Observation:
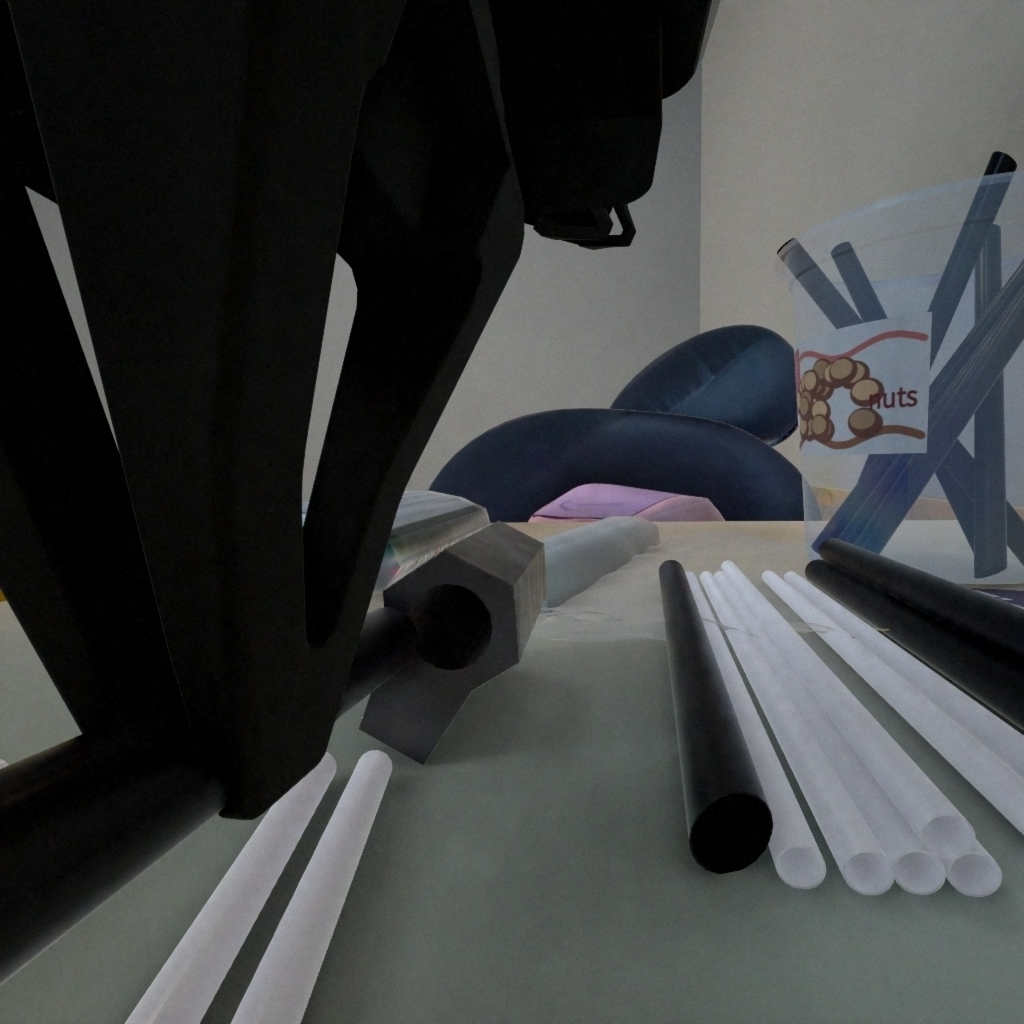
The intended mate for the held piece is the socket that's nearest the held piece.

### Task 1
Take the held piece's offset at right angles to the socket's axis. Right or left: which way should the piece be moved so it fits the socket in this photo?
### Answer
right
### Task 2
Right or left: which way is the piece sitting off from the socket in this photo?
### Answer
left
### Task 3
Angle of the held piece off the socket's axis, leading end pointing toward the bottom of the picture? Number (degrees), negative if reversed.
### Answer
5
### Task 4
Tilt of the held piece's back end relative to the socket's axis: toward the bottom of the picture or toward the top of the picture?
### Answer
Up
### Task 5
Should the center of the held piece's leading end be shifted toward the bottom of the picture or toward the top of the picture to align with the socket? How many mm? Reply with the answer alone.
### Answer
Up, 2 mm
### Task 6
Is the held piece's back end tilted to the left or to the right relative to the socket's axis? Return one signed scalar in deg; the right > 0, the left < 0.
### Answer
0
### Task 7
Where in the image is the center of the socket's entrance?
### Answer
(449, 627)
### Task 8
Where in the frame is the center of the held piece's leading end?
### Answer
(387, 639)
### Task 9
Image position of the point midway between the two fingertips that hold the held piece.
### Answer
(234, 788)
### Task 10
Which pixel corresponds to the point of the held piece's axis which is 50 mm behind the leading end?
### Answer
(197, 751)
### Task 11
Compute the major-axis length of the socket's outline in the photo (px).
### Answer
87 px
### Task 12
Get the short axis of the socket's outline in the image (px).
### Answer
82 px
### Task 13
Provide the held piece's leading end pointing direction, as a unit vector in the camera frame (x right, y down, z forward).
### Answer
[0.14, 0.01, 0.99]
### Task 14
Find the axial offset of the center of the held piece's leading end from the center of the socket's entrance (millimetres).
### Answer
3 mm
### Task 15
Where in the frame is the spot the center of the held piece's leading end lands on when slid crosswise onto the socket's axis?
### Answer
(444, 631)
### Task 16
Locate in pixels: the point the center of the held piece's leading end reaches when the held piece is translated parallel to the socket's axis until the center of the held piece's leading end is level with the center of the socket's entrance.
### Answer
(393, 634)
